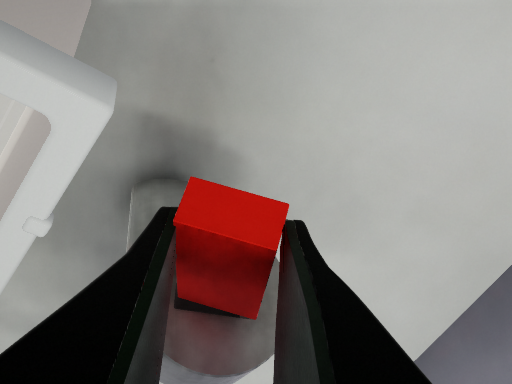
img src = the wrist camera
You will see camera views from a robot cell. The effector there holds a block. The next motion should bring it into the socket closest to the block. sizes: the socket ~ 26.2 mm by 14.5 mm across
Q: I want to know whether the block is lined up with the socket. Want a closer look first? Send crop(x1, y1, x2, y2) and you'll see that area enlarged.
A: crop(90, 124, 350, 384)
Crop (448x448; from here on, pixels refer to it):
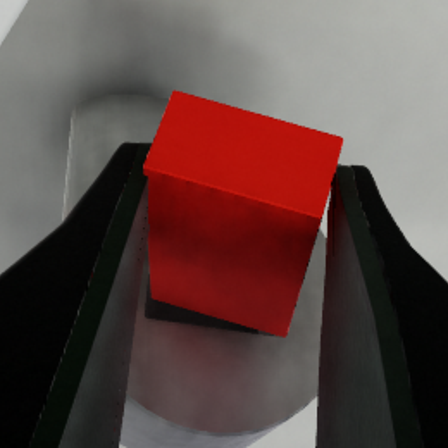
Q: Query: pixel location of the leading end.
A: (228, 285)
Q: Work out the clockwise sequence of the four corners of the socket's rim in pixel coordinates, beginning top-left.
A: (151, 241), (286, 264), (284, 338), (144, 317)
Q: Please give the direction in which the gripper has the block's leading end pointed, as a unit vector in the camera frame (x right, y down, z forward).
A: [-0.09, 0.50, 0.86]
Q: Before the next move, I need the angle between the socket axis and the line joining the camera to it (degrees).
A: 26°
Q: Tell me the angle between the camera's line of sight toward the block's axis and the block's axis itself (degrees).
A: 21°
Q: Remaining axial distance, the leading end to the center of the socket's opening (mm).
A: 4.5 mm
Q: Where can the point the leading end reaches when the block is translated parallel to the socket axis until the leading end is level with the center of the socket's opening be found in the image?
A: (221, 293)
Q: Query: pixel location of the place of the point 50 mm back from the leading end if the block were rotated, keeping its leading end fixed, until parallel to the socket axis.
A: (339, 160)
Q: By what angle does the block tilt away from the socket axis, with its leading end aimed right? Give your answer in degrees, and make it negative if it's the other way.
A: 15
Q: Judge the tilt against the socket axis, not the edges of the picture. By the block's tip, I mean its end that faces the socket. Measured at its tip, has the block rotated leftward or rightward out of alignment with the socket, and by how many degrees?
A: Rightward, 15°
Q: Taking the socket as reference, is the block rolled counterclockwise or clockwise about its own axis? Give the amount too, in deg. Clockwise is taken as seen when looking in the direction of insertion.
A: Clockwise, 14°
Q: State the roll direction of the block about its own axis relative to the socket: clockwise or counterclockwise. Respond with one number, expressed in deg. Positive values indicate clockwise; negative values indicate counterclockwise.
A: 14
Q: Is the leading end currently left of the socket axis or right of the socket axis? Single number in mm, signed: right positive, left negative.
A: 0.6
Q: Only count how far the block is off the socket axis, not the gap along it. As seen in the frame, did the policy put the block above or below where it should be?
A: Below
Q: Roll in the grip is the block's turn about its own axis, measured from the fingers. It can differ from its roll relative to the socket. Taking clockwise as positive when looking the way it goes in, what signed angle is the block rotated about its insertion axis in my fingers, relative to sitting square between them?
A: 12°
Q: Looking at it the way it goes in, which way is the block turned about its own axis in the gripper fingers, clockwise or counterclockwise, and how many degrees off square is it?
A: 12° clockwise
